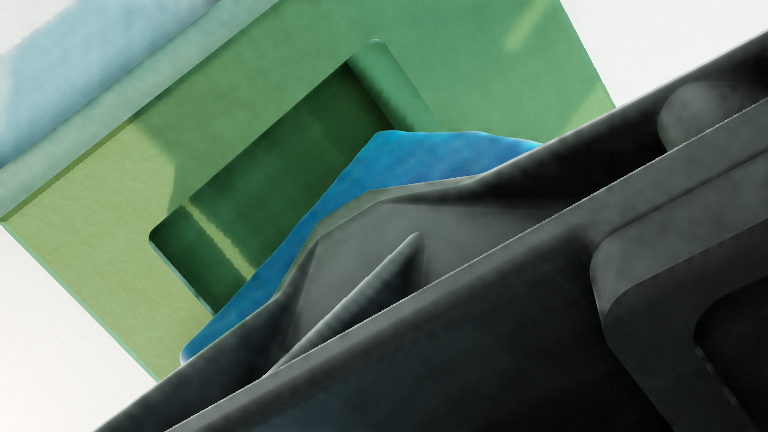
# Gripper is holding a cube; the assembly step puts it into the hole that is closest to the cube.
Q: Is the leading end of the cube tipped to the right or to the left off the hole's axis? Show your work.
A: Leading end at [378, 338]
10 mm back along its center line: [403, 350]
If it were straight, that would be at [401, 356]
The difference has a component of 3.1 px to the right
At about 4.94 px/mm, that's 3.1 / 4.94 = 0.6 mm
Its back end leans asin(0.6 / 10) = 3° that way, so its leading end points to the left
So: Left
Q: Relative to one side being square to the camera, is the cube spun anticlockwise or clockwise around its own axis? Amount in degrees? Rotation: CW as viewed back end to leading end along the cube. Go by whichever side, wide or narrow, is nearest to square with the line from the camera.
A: 19 deg clockwise
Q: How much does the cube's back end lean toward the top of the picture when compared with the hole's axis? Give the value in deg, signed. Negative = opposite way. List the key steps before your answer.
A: Leading end at [378, 338]
10 mm back along its center line: [403, 350]
If it were straight, that would be at [401, 356]
The difference has a component of 5.5 px toward the top of the picture
At about 5.06 px/mm, that's 5.5 / 5.06 = 1.1 mm
Its back end leans asin(1.1 / 10) = 6° that way, so its leading end points toward the bottom of the picture
So: +6
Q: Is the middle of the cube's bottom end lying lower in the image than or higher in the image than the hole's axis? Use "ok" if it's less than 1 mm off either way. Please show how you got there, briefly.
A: Leading end at [378, 338], hole at [355, 248]
Gap along the axis ≈ 20.4 mm
Pushed straight in, it lands at [340, 307]
Its miss has a component of 56.5 px toward the bottom of the picture
Scale that way ≈ 4.42 px/mm
Offset = 56.5 / 4.42 = 12.8 mm
So: Lower
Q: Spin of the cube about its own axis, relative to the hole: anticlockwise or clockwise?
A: Anticlockwise
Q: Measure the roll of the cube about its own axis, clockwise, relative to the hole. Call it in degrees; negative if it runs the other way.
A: -3
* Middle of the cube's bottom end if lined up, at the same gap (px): [395, 273]
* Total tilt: 7 deg
